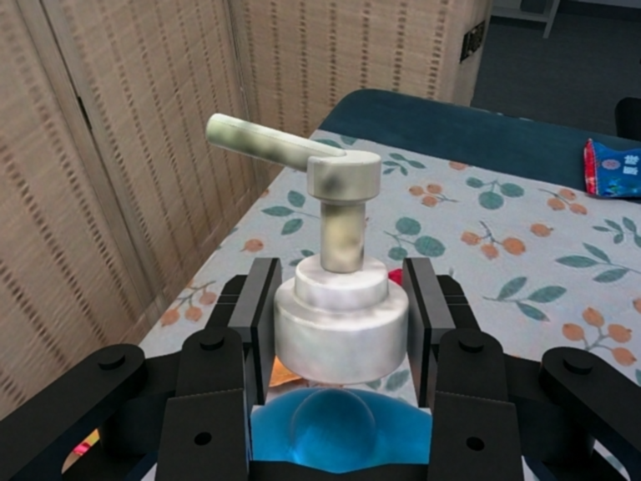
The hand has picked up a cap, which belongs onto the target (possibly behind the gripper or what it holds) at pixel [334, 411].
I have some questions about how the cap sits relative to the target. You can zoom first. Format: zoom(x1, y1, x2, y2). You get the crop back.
zoom(250, 140, 580, 470)
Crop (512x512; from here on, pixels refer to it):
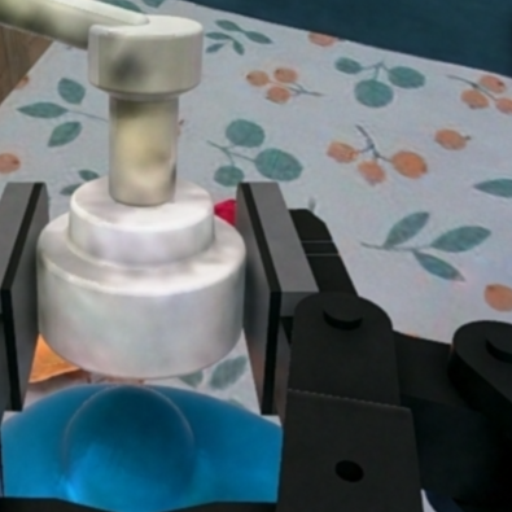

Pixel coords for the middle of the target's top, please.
x=130, y=421

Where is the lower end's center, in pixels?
x=139, y=321

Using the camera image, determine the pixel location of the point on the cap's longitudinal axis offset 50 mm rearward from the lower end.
x=145, y=42

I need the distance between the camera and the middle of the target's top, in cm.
17.5 cm

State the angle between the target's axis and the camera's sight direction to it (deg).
27°

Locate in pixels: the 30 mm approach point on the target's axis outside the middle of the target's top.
x=134, y=345

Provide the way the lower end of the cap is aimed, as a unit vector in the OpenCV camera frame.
[-0.01, 0.94, 0.33]

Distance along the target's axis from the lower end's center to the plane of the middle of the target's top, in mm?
40.3 mm

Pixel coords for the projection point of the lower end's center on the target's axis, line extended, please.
x=135, y=313

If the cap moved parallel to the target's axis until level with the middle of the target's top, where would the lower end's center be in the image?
x=133, y=428

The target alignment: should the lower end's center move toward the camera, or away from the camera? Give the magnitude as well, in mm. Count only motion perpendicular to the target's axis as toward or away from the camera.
Away, 1.6 mm

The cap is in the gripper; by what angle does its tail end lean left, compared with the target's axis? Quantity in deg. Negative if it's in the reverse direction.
+1

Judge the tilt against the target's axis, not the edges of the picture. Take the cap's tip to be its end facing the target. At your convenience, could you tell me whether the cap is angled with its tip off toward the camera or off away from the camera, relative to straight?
Toward

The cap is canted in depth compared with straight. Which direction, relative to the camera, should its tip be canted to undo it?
Away from the camera

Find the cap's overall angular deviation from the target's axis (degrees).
25°
